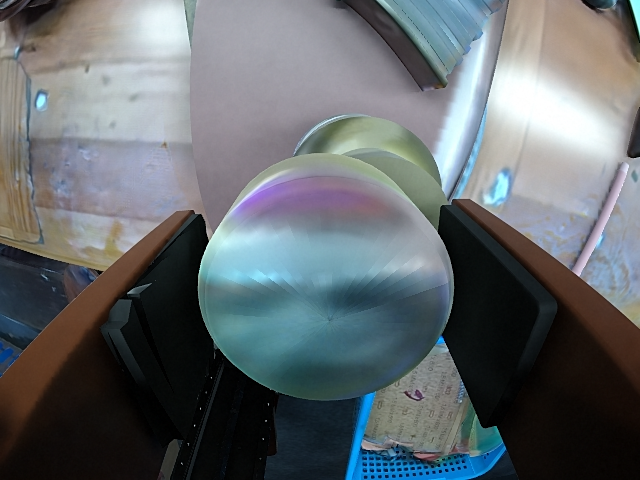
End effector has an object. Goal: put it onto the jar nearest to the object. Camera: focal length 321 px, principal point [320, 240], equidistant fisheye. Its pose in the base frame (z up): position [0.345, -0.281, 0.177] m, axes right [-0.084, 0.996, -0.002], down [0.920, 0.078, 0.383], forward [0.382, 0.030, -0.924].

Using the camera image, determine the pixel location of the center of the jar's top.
[381, 229]

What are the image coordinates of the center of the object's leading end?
[323, 259]

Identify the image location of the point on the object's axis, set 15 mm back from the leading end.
[325, 295]

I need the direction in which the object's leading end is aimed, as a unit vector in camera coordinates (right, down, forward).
[-0.02, -0.40, 0.92]

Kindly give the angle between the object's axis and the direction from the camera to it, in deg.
27°

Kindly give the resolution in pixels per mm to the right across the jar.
3.9

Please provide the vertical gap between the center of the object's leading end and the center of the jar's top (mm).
10.2 mm

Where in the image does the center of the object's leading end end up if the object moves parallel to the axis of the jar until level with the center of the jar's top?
[323, 242]

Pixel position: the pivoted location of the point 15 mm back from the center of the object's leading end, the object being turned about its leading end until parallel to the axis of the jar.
[324, 294]

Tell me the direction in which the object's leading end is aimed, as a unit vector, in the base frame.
[-0.02, -0.02, -1.00]

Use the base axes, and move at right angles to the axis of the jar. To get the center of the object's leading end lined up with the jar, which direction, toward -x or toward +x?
-x

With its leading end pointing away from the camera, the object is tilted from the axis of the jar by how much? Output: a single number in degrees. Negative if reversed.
-1

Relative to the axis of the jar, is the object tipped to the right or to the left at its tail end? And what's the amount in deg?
right, 1°

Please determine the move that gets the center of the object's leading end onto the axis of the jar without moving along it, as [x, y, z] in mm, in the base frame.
[-5.0, 14.6, 0.0]

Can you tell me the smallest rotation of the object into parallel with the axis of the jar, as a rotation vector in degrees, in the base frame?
[1, -1, 0]
